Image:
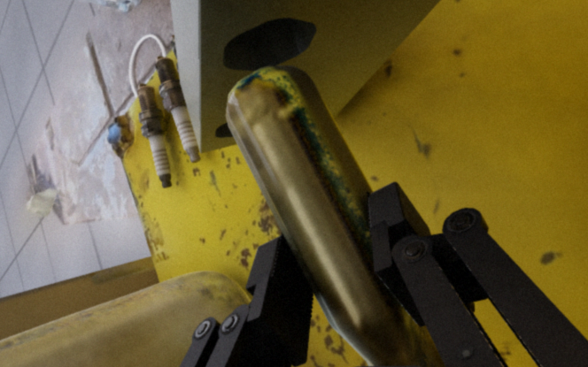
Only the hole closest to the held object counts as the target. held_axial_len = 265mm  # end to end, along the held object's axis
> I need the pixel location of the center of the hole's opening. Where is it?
(269, 47)
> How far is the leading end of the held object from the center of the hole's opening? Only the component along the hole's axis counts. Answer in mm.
7.8 mm
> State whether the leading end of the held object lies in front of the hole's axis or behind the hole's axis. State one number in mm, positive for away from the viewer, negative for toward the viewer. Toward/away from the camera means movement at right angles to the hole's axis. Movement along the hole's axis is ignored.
0.9
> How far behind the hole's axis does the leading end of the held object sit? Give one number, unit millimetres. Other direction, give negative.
0.9
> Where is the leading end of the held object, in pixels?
(256, 78)
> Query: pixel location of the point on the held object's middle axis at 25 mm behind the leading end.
(295, 153)
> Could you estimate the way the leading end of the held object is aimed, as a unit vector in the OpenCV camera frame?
[-0.45, -0.88, 0.14]
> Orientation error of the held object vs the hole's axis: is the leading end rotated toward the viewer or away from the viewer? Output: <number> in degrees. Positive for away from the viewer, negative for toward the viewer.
-2
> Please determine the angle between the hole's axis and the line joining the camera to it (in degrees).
64
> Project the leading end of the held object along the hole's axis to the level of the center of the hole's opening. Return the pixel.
(249, 55)
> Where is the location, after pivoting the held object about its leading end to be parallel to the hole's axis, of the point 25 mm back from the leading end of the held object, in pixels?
(282, 157)
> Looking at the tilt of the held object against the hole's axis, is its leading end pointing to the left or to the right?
left
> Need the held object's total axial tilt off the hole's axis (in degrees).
9
